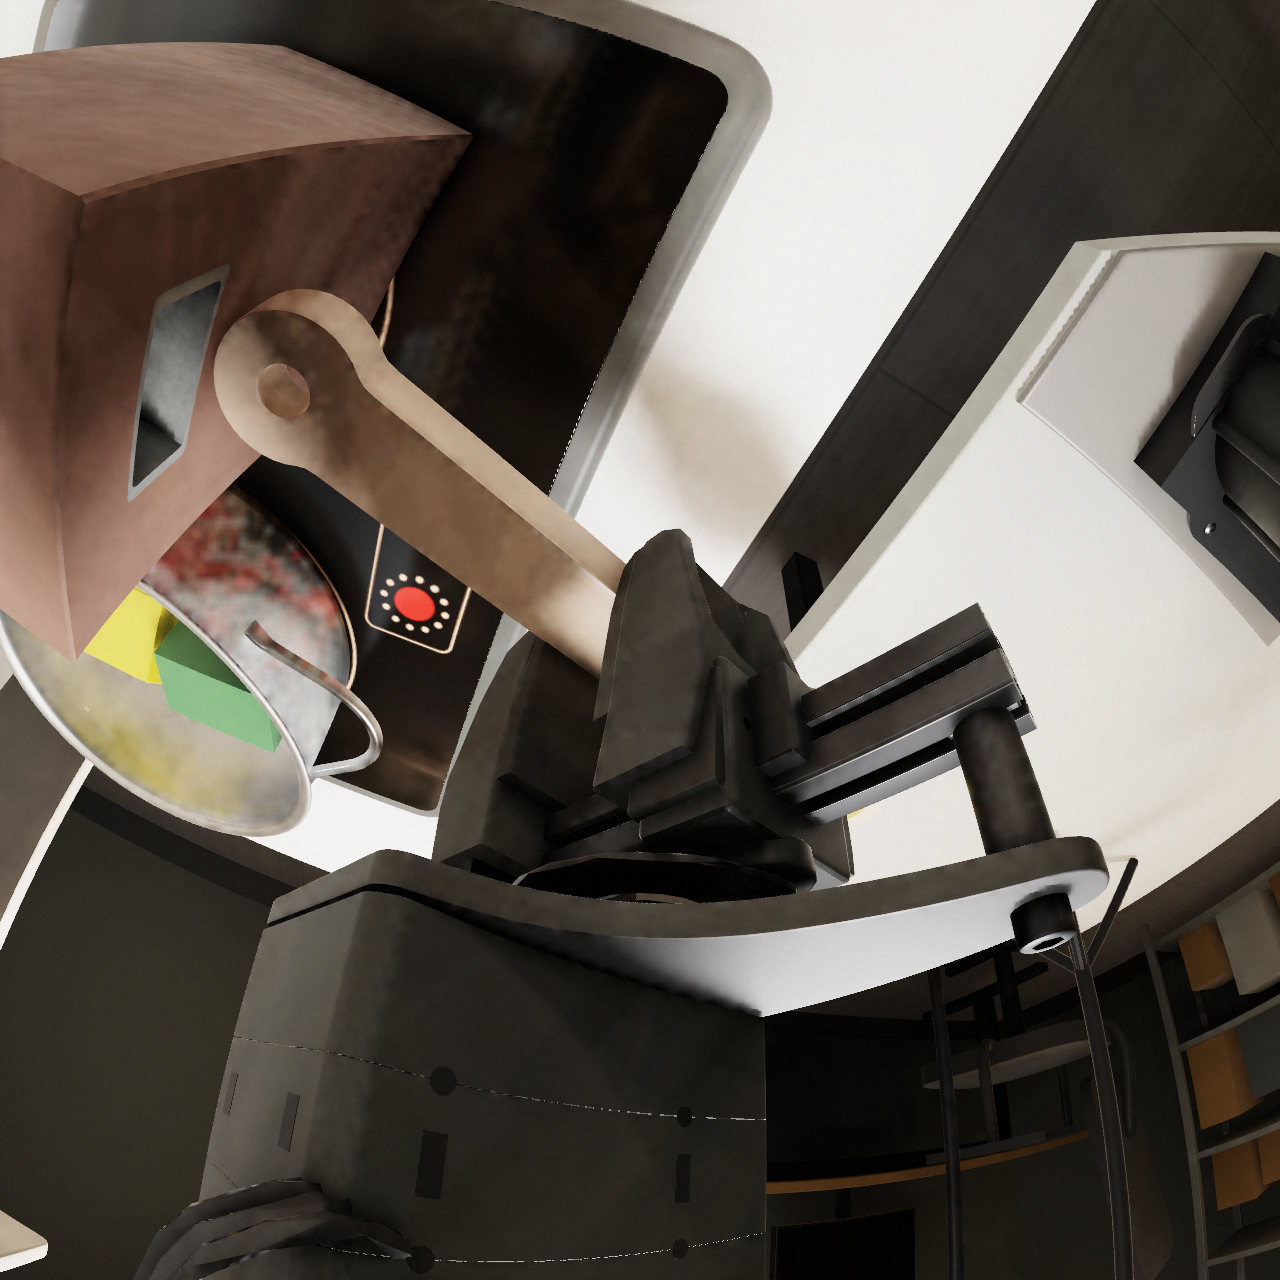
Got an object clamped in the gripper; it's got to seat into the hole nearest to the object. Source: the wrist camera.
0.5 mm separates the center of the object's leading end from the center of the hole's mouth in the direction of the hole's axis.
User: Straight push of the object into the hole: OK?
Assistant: No. Tilt the object's back end 6 deg up in the image and 10 deg towards the camera, pivoting on its leading end. Move the object 10 mm down in the image and 7 mm towards the camera. Then slide it straight in.
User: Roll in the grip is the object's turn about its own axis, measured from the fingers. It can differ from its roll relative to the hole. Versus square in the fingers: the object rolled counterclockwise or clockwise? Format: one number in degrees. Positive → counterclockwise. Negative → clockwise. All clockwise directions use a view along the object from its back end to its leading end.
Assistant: 3
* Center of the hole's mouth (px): [170, 387]
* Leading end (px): [235, 330]
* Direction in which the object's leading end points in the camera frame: [-0.68, -0.53, -0.51]
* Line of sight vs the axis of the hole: 63 deg
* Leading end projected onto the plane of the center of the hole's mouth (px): [232, 328]
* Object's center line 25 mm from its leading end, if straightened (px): [387, 419]
